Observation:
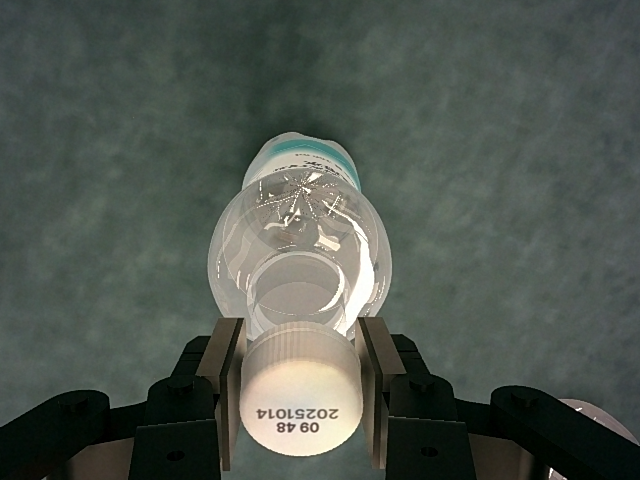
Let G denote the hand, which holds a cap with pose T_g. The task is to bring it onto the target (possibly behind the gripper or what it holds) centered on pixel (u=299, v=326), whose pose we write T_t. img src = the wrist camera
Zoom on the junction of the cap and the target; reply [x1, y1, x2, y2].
[140, 190, 430, 480]
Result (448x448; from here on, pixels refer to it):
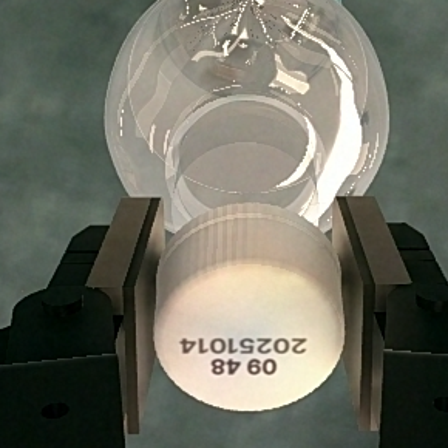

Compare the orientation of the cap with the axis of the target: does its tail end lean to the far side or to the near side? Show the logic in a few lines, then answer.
If it were straight, the cap would be seen about 31° from end-on
It's seen about 37° from end-on
Its tail end leans 37 - 31 = 6° to the far side, so its leading end points to the near side
Answer: Far side

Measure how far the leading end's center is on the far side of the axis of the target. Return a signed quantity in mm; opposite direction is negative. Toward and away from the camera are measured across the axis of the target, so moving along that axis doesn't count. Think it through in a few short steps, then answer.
Leading end at [249, 280], target at [245, 210]
Gap along the axis ≈ 5.8 mm
Pushed straight on, it lands at [249, 262]
Its miss has a component of 51.7 px to the far side
Scale that way ≈ 5.28 px/mm
Offset = 51.7 / 5.28 = 9.8 mm
Answer: +9.8

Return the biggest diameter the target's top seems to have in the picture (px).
149 px

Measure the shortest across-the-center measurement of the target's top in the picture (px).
133 px

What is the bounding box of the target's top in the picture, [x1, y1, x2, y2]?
[171, 142, 319, 276]

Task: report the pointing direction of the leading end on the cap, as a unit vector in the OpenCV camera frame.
[-0.03, -0.42, 0.91]

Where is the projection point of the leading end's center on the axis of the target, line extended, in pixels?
[245, 227]

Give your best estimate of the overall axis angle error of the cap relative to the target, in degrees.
6 degrees
